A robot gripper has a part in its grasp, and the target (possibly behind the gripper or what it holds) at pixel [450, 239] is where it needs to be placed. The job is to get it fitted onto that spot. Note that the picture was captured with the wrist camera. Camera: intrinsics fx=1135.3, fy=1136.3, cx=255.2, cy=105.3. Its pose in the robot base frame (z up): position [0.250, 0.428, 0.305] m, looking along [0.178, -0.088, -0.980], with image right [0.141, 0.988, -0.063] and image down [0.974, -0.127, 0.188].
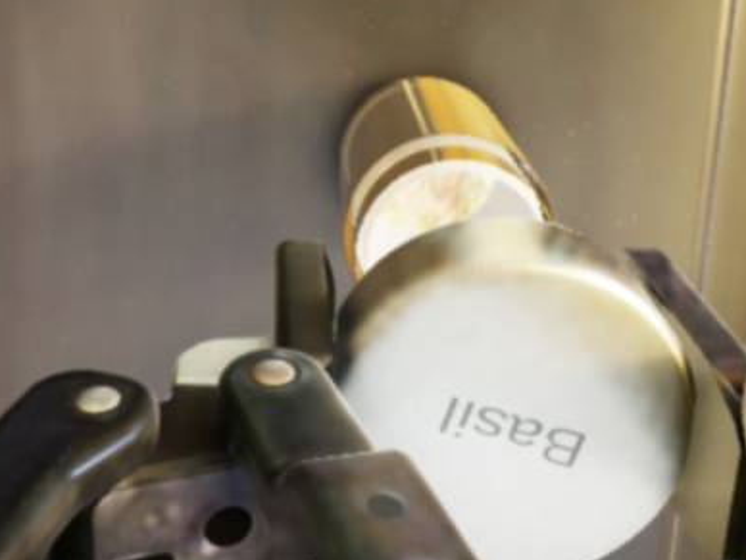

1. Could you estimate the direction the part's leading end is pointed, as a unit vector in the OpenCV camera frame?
[0.02, -0.29, 0.96]
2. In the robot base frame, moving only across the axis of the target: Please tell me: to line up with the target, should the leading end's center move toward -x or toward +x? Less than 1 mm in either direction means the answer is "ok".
+x
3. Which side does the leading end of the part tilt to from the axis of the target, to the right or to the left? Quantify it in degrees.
0 deg
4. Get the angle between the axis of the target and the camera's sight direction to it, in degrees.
18
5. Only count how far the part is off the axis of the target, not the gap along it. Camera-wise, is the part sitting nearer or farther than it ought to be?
nearer
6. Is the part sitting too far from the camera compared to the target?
No
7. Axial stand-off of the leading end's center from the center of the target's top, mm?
86.2 mm
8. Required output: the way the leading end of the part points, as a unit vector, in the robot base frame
[-0.11, -0.03, -0.99]
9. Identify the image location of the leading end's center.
[491, 371]
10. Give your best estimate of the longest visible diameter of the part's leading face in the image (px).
342
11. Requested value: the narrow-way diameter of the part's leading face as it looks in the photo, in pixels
298
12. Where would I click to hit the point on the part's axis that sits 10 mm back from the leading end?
[506, 414]
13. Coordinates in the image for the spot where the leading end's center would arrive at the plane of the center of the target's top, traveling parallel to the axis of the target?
[432, 195]
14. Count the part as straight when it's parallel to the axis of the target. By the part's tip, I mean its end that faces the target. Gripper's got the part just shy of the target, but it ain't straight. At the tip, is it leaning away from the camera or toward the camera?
Toward
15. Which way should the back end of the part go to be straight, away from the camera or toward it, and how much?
Toward the camera, 7 degrees.
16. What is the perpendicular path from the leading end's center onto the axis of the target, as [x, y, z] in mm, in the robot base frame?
[9.7, 2.6, 0.0]
